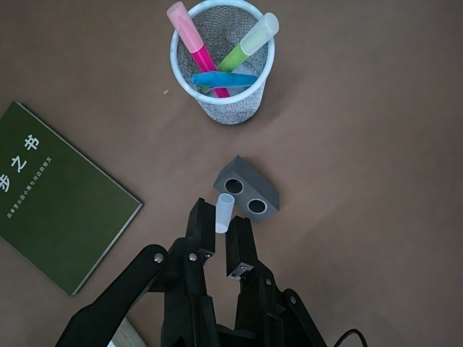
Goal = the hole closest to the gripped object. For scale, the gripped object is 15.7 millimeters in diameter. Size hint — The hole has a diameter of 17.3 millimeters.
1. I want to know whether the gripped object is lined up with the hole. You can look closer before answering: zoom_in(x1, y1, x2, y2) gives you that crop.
zoom_in(190, 140, 290, 240)
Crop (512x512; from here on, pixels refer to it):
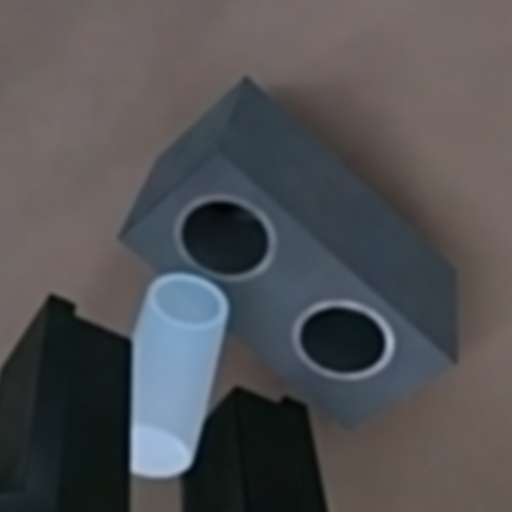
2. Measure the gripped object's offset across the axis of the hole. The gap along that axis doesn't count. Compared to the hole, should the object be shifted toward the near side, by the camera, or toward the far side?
Toward the near side, 7 mm.
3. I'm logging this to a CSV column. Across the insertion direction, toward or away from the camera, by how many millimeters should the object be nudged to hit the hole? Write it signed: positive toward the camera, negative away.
7
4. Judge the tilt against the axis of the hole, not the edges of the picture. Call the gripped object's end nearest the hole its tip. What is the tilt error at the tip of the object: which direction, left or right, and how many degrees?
Left, 3°
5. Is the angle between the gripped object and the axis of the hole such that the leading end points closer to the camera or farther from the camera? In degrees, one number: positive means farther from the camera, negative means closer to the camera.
-10
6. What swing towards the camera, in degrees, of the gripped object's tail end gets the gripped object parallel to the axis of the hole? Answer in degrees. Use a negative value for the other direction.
10
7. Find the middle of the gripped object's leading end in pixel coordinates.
(187,302)
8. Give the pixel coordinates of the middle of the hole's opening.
(224,238)
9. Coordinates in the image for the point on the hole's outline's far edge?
(213,272)
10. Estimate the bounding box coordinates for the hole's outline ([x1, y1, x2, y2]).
[181, 201, 269, 275]
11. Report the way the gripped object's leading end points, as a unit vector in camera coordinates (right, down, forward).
[0.19, -0.66, 0.73]
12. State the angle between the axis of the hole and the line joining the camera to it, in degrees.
36
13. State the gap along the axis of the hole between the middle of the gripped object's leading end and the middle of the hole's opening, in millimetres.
14
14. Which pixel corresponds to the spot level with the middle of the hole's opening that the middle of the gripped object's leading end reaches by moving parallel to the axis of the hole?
(202,259)
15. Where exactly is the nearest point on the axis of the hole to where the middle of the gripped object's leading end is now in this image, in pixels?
(210,281)
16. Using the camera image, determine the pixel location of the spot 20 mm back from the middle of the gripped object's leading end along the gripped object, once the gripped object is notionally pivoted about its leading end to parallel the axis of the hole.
(161,375)
